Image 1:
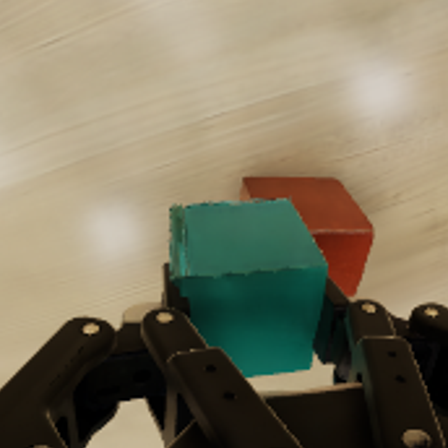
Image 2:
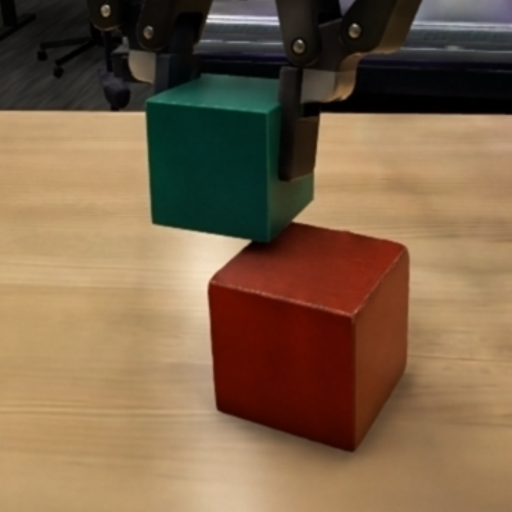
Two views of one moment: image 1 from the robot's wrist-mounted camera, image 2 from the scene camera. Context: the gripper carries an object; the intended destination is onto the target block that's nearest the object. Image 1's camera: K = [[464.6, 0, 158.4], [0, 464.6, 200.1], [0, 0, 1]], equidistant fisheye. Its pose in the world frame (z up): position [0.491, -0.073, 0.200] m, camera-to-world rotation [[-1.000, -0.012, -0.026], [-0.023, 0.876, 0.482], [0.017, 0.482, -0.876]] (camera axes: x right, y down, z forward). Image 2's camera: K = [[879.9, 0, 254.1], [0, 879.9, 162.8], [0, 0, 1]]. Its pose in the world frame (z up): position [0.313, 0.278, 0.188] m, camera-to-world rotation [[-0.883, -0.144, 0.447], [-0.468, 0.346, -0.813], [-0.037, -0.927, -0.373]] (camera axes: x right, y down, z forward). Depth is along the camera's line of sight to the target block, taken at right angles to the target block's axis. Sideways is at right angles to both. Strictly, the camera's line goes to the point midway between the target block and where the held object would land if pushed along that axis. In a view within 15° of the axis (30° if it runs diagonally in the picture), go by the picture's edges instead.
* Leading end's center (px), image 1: [231, 252]
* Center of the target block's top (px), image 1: [311, 279]
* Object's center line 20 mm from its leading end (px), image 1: [239, 281]
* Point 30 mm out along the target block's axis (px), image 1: [331, 327]
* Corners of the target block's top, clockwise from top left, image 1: [263, 230], [377, 230], [348, 319], [246, 324]
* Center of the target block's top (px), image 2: [311, 260]
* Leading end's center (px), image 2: [235, 212]
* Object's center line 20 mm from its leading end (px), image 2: [234, 159]
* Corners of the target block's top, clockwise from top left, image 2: [205, 279], [276, 216], [411, 242], [355, 315]
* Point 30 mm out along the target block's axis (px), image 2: [310, 175]
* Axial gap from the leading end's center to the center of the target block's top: 3.1 mm
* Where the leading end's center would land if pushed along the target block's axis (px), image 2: [235, 220]
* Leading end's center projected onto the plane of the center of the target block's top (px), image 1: [230, 247]
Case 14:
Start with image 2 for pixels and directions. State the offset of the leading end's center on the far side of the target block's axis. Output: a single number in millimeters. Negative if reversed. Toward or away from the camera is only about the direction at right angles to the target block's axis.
32.5
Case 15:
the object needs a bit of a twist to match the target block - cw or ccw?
cw
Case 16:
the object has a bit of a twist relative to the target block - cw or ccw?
ccw
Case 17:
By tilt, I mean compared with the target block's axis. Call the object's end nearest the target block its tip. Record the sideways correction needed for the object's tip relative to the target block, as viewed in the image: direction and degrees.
Right, 2°
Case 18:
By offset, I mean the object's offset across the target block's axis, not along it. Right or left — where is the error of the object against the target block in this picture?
Left
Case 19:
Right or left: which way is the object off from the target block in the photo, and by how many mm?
Left, 25.4 mm
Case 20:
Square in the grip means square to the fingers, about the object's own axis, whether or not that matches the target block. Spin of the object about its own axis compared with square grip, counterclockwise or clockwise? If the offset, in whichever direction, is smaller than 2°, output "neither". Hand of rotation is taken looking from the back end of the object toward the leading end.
Counterclockwise
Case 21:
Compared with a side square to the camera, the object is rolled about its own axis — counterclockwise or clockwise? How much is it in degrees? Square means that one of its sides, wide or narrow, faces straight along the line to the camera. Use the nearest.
Clockwise, 24°
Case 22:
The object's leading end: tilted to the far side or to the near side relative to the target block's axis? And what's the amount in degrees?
Near side, 4°
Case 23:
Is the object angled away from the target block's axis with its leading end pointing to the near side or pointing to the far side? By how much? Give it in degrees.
Near side, 4°
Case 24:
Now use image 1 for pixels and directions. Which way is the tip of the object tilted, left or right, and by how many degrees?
Left, 2 degrees
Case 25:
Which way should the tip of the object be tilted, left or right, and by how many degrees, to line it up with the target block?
Right, 2 degrees
